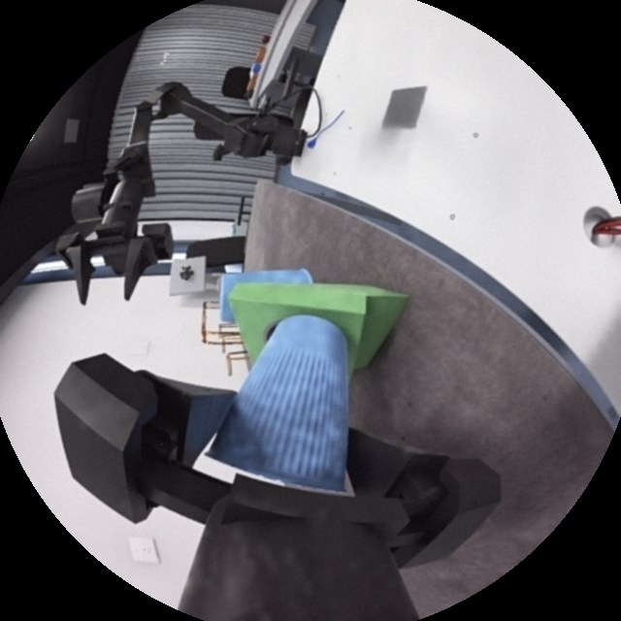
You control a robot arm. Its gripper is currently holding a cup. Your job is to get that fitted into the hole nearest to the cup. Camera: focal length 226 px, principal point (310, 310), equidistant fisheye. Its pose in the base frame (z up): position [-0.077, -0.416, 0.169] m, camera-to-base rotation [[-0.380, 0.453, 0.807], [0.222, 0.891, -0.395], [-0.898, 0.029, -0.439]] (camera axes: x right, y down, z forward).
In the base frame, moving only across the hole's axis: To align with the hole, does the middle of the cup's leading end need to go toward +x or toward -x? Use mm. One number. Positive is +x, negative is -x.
23
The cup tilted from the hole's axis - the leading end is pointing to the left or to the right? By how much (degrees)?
0 degrees
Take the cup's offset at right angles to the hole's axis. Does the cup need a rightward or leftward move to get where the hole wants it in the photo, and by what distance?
Leftward, 7 mm
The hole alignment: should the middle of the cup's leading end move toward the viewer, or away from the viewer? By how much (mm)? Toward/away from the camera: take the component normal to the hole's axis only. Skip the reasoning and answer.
22 mm away
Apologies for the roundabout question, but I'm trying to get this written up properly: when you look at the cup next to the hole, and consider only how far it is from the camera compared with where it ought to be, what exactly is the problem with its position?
It's too close to the camera
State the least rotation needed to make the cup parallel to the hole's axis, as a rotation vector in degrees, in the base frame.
[0, 0, 0]
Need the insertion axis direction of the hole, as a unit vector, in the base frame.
[0.18, -0.84, -0.50]
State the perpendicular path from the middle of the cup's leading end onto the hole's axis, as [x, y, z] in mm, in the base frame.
[23.1, 3.3, 2.7]
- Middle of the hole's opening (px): (300, 346)
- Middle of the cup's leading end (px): (310, 339)
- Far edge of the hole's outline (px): (296, 364)
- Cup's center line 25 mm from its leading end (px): (303, 366)
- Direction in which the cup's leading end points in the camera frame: [0.20, -0.69, 0.70]
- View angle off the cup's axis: 53 degrees
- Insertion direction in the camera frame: [0.20, -0.69, 0.70]
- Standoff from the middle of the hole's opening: 7 mm
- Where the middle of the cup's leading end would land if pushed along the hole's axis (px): (312, 333)
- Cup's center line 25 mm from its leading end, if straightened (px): (304, 366)
